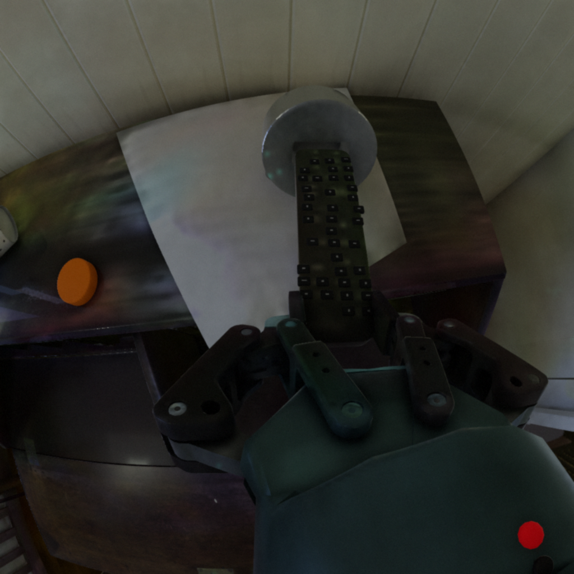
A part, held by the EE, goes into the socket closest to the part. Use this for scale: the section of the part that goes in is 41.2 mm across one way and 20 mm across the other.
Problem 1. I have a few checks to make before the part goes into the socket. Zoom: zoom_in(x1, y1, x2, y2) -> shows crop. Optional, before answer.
zoom_in(170, 90, 460, 380)
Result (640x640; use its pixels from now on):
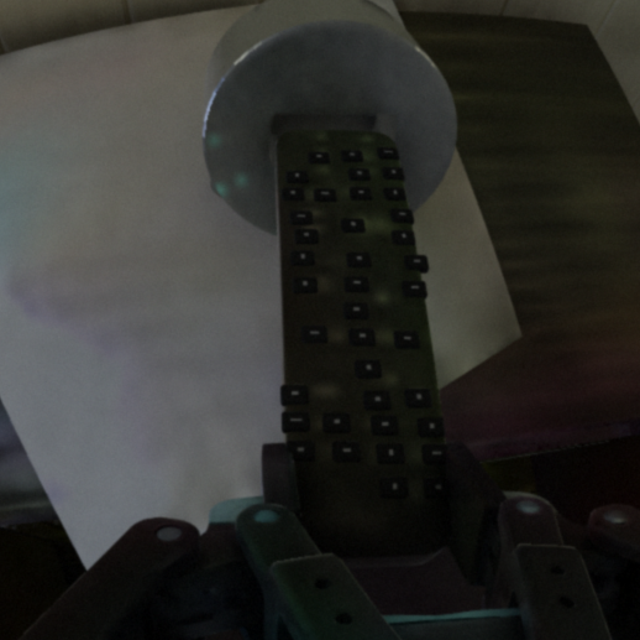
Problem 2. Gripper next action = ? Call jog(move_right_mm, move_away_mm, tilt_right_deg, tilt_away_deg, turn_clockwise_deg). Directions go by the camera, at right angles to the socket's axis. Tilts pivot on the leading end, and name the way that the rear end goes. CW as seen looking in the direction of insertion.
jog(0.5, 0.0, 8, -14, 1)
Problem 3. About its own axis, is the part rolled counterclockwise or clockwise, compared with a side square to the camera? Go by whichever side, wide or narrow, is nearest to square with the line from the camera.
clockwise
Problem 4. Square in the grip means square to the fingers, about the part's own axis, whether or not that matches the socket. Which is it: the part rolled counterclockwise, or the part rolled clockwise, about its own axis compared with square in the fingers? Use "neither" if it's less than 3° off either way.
neither
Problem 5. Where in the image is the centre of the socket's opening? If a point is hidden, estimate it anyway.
(333, 142)
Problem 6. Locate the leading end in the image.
(333, 147)
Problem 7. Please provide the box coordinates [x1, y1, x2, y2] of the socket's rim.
[269, 112, 397, 170]
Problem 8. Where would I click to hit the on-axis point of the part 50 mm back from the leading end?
(345, 257)
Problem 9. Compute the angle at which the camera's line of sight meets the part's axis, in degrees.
43°
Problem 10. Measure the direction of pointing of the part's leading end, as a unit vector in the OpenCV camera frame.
[-0.01, -0.92, 0.38]
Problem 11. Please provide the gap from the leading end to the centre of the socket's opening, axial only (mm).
4 mm
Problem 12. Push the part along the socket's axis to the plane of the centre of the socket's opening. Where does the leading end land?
(331, 142)
